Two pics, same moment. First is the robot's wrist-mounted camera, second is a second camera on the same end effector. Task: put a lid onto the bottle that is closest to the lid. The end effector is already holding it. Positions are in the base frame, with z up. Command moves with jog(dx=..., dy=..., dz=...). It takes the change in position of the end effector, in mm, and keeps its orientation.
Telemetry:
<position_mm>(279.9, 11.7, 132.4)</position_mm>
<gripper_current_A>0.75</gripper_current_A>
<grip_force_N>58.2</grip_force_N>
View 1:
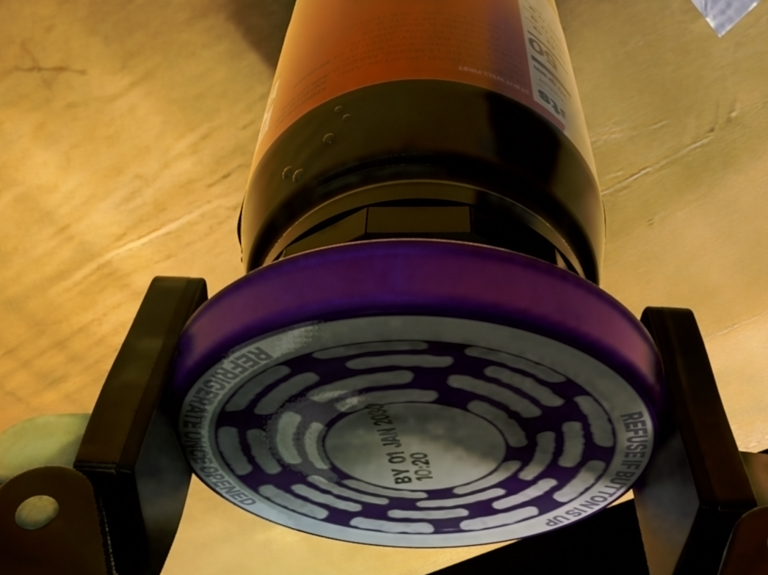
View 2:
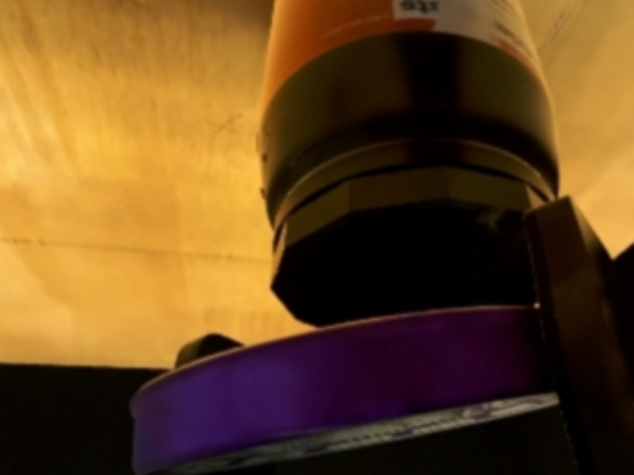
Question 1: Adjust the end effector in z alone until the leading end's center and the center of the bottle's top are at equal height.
jog(dx=0.0, dy=0.0, dz=-20.7)

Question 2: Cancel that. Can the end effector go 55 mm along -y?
jog(dx=0.0, dy=-55.0, dz=0.0)
